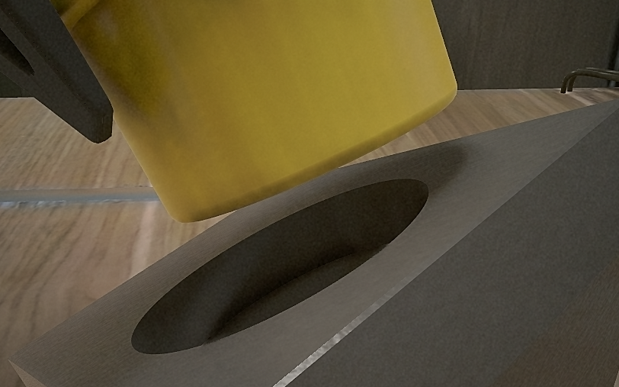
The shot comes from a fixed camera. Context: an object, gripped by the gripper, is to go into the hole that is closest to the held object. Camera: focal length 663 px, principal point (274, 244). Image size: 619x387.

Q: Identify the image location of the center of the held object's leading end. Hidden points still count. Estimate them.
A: (313, 159)

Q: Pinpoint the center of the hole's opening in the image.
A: (275, 257)

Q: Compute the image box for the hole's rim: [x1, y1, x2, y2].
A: [131, 178, 428, 354]

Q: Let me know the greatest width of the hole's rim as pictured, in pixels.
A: 334 px

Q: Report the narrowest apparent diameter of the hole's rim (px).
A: 82 px

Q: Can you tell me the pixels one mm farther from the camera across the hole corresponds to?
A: 1.1

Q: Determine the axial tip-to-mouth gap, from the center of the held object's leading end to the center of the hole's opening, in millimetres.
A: 14 mm

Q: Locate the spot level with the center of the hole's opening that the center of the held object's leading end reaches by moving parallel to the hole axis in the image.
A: (340, 213)

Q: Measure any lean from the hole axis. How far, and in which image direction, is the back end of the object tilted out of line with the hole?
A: 3° to the right

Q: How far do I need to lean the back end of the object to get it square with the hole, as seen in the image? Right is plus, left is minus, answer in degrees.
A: -3°

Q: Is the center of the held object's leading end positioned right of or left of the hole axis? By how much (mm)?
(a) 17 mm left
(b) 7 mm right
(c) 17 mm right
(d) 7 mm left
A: c

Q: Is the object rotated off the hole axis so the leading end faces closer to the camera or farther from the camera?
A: Closer

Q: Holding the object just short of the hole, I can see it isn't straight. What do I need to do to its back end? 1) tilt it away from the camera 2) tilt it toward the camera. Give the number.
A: 2

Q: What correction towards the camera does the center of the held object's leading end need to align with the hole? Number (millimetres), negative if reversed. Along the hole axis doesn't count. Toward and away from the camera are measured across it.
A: 8

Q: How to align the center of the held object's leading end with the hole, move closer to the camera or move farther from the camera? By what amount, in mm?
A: Closer, 8 mm
